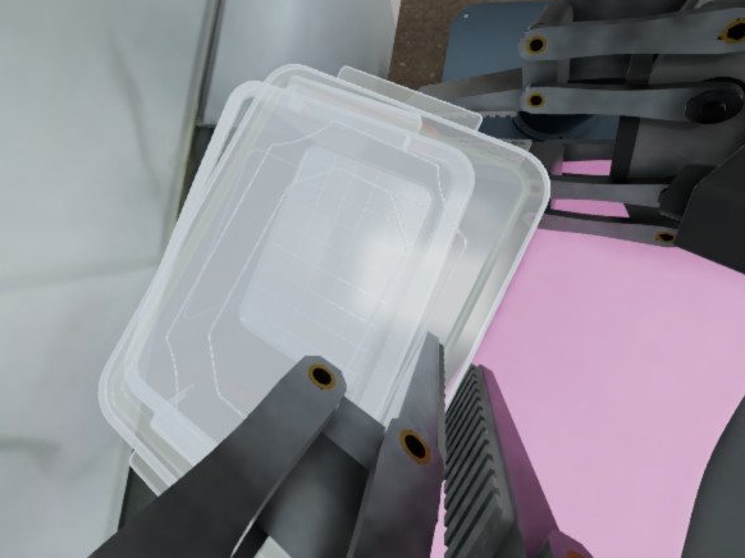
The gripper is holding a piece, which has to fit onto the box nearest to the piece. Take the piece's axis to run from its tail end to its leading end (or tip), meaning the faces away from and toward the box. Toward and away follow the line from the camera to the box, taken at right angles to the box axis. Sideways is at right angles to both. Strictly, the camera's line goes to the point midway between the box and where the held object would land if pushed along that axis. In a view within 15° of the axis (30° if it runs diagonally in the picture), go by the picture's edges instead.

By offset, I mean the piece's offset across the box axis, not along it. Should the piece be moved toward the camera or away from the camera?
away from the camera
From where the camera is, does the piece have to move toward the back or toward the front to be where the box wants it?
back
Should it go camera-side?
No.
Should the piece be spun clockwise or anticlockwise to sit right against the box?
anticlockwise
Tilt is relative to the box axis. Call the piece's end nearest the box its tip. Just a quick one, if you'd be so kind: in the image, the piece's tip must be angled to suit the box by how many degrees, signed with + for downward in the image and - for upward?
-4°
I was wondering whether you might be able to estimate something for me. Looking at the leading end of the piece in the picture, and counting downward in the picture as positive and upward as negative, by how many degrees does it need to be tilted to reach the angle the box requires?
-4°
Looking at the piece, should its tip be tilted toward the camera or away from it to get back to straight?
toward
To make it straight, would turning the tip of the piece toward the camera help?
Yes
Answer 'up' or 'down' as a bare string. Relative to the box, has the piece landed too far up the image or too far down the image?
down
